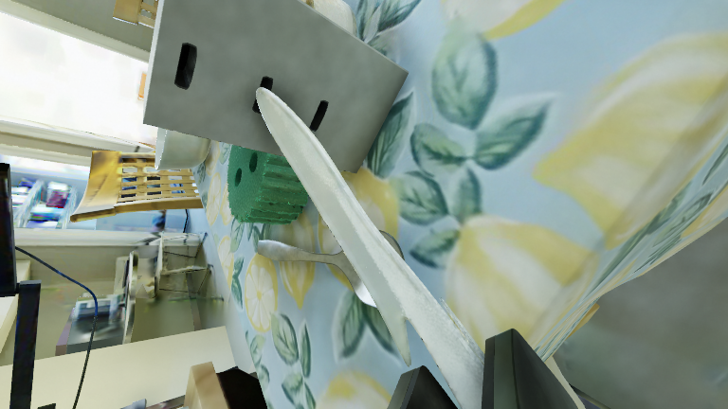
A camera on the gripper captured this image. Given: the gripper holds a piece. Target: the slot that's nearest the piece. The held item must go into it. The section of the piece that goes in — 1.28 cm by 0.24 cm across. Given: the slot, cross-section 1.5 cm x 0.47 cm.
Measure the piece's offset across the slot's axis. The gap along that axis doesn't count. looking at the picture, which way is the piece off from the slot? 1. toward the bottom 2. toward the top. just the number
2

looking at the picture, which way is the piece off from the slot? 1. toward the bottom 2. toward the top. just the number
2

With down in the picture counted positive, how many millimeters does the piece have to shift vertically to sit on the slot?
4.4 mm

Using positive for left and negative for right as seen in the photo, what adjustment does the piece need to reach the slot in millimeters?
-2.1 mm

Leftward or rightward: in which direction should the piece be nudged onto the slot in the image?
Rightward

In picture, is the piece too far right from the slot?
No

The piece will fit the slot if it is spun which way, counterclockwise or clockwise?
counterclockwise

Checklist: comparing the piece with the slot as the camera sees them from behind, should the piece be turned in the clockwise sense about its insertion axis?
No

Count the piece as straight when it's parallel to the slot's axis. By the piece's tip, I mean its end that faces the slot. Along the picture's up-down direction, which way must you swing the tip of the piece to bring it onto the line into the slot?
Downward

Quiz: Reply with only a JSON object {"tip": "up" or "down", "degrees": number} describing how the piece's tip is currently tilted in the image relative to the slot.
{"tip": "up", "degrees": 17}

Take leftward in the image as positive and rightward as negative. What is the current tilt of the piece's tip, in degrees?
7°

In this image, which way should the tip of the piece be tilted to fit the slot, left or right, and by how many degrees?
Right, 7 degrees

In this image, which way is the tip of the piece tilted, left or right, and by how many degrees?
Left, 7 degrees
